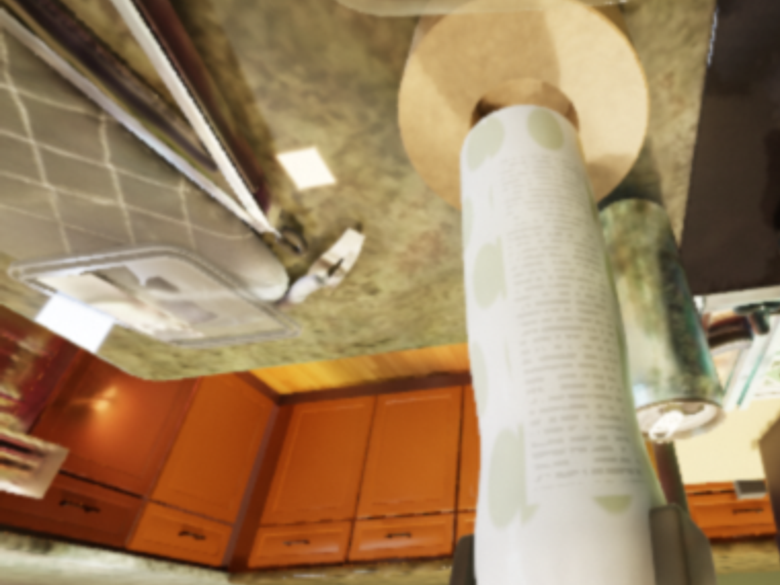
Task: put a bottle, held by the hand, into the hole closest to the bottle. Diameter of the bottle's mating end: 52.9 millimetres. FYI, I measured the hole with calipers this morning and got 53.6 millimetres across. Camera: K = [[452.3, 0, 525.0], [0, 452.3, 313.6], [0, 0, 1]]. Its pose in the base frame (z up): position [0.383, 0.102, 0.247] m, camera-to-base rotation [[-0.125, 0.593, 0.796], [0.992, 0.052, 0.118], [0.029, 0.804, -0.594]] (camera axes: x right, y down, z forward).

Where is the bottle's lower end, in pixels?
(521,157)
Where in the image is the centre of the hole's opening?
(524,134)
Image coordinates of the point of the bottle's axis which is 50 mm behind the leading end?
(533,246)
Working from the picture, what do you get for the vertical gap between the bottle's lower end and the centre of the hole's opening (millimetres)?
29.9 mm
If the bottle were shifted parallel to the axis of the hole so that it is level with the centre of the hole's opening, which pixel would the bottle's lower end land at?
(520,119)
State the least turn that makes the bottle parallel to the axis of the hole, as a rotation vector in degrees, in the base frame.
[4, -5, 0]
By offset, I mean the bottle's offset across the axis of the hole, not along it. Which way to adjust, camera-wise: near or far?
Far.
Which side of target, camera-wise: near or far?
Near.
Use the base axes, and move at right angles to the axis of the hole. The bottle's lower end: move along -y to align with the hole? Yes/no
no
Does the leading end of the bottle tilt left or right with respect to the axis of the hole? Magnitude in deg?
left, 3 degrees
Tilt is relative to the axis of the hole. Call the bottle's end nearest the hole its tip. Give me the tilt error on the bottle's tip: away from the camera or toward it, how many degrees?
Toward the camera, 5°
